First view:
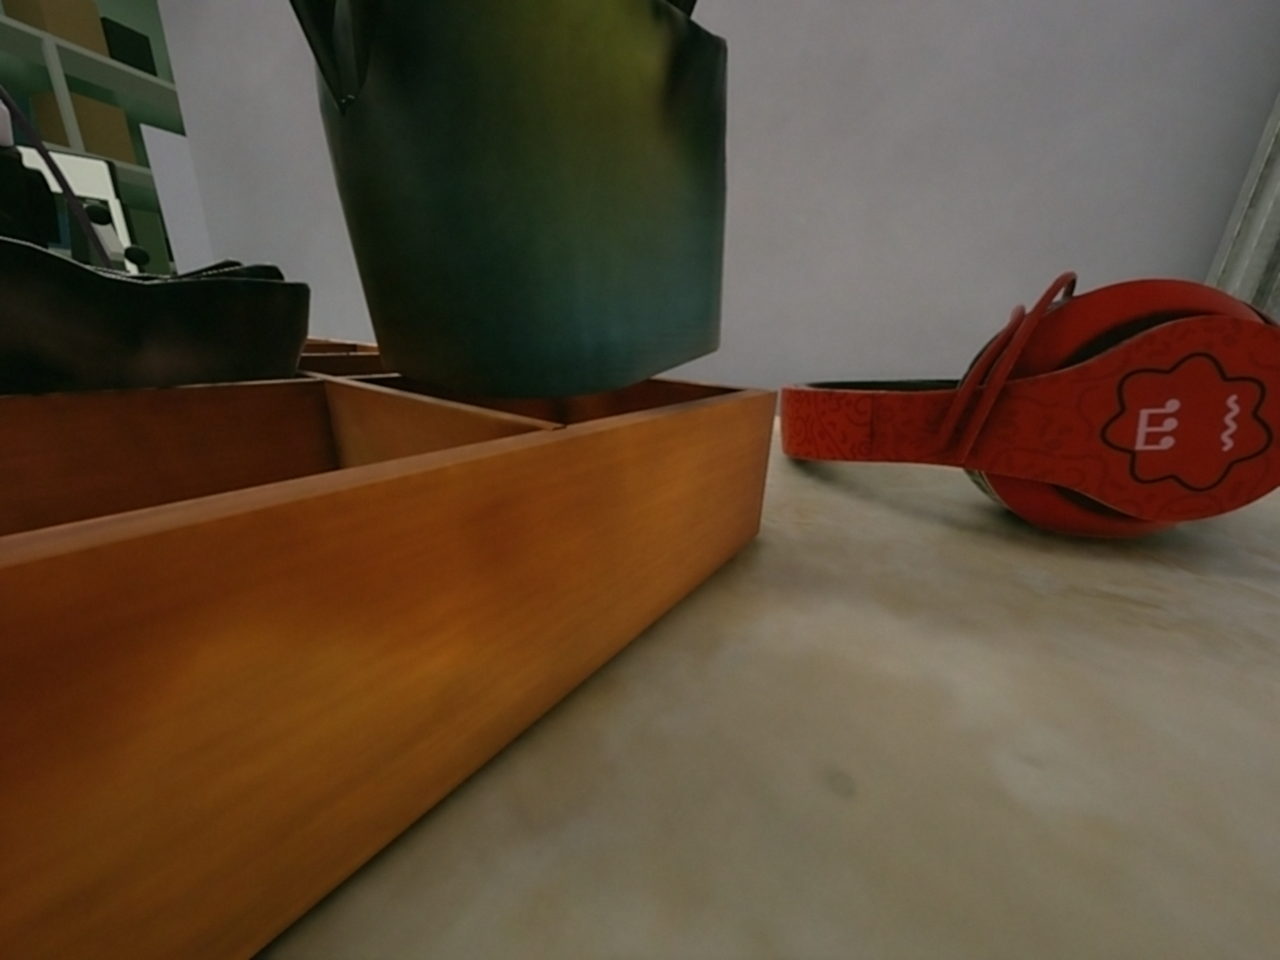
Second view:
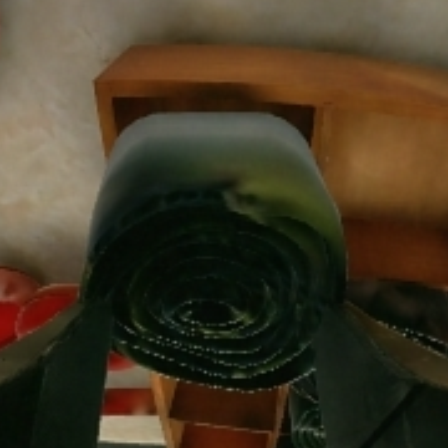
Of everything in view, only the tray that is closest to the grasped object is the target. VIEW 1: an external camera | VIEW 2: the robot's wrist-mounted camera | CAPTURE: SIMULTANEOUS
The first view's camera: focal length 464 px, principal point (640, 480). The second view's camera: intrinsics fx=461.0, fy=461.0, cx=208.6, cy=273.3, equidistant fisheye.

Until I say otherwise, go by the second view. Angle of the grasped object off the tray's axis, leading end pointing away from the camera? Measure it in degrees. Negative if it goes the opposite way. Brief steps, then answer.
If it were straight, the grasped object would be seen about 37° from end-on
It's seen about 34° from end-on
Its tail end leans 37 - 34 = 3° closer to the camera, so its leading end points farther from the camera
Answer: 3
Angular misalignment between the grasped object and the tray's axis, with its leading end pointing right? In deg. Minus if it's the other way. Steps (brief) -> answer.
Leading end at (210, 201)
50 mm back along its center line: (209, 289)
If it were straight, that would be at (185, 291)
The difference has a component of 22.8 px right
At about 3.13 px/mm, that's 22.8 / 3.13 = 7.3 mm
Its tail end leans asin(7.3 / 50) = 8° that way, so its leading end points left
Answer: -8
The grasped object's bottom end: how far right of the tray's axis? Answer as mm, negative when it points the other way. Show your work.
Leading end at (210, 201), tray at (216, 189)
Gap along the axis ≈ 9.0 mm
Pushed straight in, it lands at (214, 189)
Its miss has a component of 1.7 px left
Scale that way ≈ 2.41 px/mm
Offset = 1.7 / 2.41 = 0.7 mm
Answer: -0.7
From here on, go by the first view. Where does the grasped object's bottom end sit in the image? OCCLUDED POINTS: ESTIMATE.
(559, 352)
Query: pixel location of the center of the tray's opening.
(558, 385)
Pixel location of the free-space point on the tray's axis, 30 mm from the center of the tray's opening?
(557, 270)
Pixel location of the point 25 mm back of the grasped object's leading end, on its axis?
(549, 253)
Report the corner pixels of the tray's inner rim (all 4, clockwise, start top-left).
(338, 379), (558, 367), (749, 390), (558, 427)
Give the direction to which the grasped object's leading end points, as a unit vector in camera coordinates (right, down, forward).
[0.02, 0.89, 0.45]
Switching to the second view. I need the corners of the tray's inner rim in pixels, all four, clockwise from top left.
(110, 96), (325, 106), (303, 269), (135, 253)
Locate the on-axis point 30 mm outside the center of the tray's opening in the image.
(203, 234)
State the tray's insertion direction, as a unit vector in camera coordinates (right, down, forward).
[0.17, -0.69, 0.70]
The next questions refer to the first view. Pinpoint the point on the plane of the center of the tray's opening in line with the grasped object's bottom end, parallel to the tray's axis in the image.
(559, 384)
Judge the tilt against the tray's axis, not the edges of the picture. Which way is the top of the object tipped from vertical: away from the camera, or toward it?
toward
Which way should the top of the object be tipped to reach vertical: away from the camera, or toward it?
away
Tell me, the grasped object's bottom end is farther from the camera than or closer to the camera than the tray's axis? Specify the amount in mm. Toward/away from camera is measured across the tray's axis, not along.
0.8 mm farther
